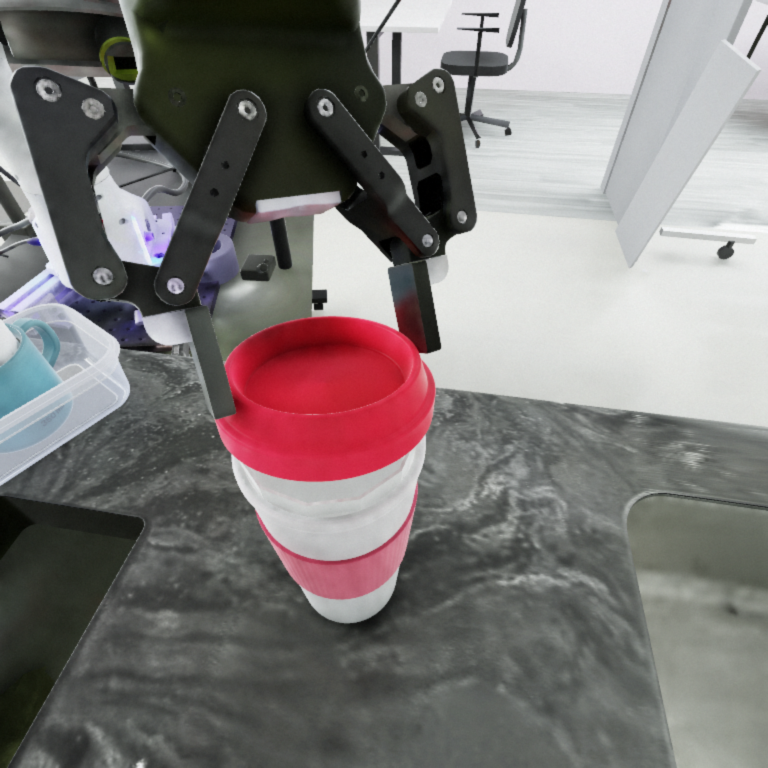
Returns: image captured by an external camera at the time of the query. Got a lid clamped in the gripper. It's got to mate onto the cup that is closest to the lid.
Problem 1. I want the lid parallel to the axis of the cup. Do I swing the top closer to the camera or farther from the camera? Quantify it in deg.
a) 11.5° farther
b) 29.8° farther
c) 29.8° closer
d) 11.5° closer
d
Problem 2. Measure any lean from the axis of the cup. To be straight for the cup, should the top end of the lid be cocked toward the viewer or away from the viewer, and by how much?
Toward the viewer, 11.5°
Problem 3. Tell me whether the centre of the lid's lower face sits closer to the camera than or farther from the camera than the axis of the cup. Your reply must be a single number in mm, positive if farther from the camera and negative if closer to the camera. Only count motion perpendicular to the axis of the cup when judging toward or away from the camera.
-1
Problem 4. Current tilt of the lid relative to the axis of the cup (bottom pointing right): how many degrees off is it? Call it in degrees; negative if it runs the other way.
-2.7
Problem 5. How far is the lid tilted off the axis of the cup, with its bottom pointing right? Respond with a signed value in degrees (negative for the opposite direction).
-2.7
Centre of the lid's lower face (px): (327, 404)
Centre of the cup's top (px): (327, 424)
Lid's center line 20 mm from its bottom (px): (324, 364)
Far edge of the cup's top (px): (319, 364)
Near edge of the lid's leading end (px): (340, 480)
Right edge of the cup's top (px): (414, 411)
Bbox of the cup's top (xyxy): [237, 362, 417, 505]
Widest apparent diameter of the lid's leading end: 215 px
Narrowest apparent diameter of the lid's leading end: 129 px
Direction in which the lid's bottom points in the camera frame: [0.00, 0.83, 0.56]
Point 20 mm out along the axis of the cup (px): (323, 394)
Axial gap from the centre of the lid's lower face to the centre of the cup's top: 15 mm
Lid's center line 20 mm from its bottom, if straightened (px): (322, 370)
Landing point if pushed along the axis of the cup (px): (330, 425)
